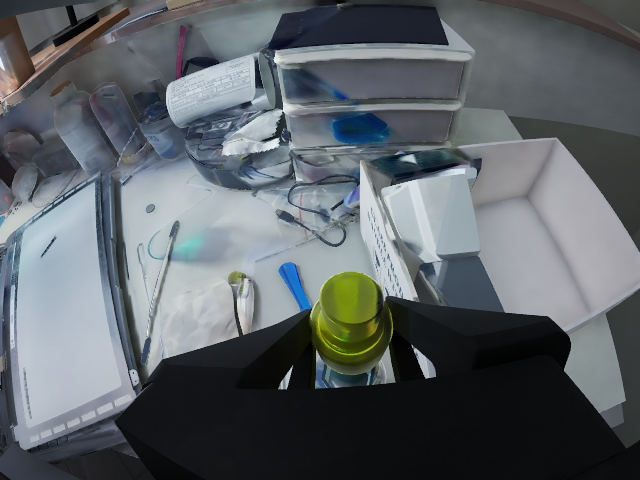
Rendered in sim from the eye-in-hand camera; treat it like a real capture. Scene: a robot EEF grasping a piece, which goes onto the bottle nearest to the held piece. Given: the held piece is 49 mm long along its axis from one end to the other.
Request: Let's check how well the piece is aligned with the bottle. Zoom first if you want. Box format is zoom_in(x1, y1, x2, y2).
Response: zoom_in(240, 240, 450, 450)
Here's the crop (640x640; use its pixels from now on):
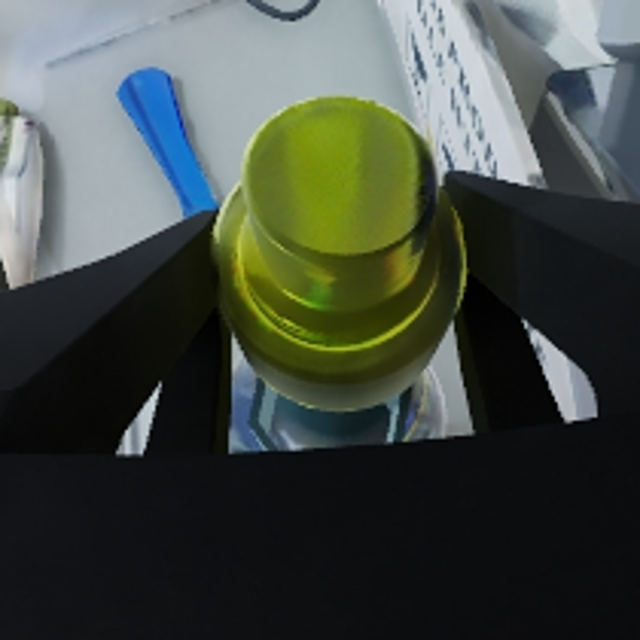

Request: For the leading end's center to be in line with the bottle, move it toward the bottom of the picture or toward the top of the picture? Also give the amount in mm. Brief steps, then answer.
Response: Leading end at (337, 305), bottle at (330, 406)
Gap along the axis ≈ 14.6 mm
Pushed straight on, it lands at (336, 331)
Its miss has a component of 75.0 px toward the top of the picture
Scale that way ≈ 6.67 px/mm
Offset = 75.0 / 6.67 = 11.2 mm
Final answer: Down, 11.2 mm

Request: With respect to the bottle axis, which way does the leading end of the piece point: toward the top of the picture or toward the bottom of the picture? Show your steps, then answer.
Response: Leading end at (337, 305)
30 mm back along its center line: (338, 240)
If it were straight, that would be at (339, 228)
The difference has a component of 11.5 px toward the bottom of the picture
At about 9.11 px/mm, that's 11.5 / 9.11 = 1.3 mm
Its back end leans asin(1.3 / 30) = 2° that way, so its leading end points toward the top of the picture
Final answer: Up
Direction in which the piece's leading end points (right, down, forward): [0.08, 0.52, 0.85]
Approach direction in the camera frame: [0.08, 0.55, 0.83]
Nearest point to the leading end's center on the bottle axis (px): (331, 388)
